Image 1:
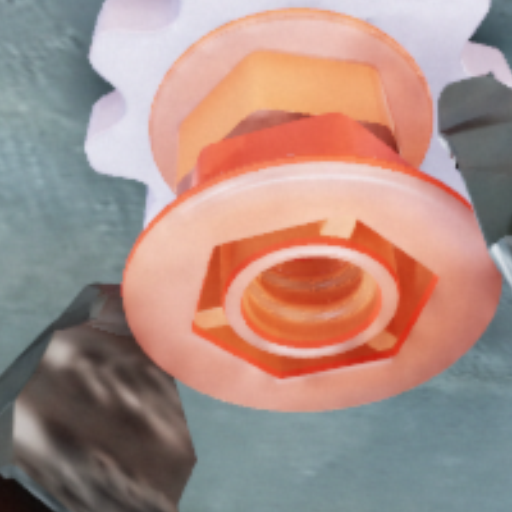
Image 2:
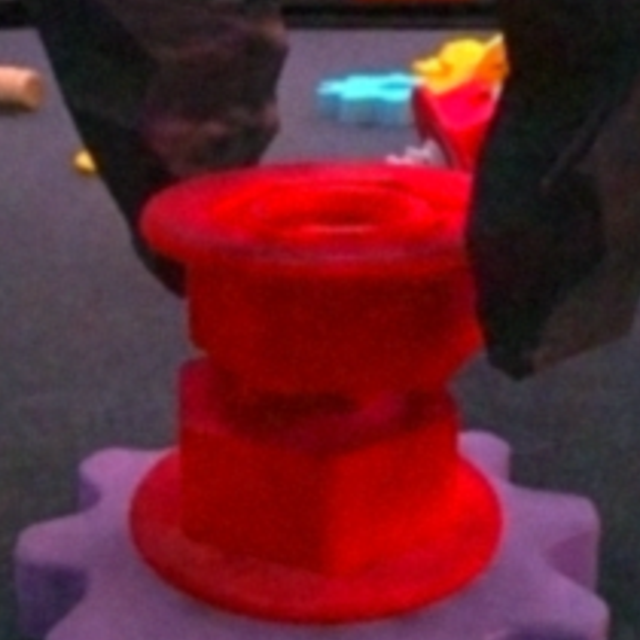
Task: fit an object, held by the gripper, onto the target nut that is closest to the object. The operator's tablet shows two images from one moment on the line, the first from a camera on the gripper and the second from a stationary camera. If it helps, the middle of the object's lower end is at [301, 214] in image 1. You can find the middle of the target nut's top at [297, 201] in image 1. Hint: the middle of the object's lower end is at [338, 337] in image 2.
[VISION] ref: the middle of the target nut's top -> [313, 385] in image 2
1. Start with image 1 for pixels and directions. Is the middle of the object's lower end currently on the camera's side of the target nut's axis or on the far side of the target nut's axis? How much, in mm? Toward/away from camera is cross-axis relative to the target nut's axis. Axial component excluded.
Camera's side, 2.4 mm
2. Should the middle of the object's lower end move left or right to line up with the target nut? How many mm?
Left, 0.3 mm
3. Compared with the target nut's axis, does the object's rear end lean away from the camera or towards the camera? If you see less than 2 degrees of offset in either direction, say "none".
none
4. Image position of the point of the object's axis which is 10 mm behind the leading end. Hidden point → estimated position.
[309, 287]
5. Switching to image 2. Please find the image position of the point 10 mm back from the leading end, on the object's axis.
[338, 231]
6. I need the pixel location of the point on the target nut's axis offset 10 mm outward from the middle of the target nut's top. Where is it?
[312, 281]
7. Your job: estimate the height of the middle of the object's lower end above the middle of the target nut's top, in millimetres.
4.4 mm
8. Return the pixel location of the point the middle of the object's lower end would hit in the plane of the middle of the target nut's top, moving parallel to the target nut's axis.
[339, 382]
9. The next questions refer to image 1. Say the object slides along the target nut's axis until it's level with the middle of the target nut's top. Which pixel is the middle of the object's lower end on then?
[298, 185]
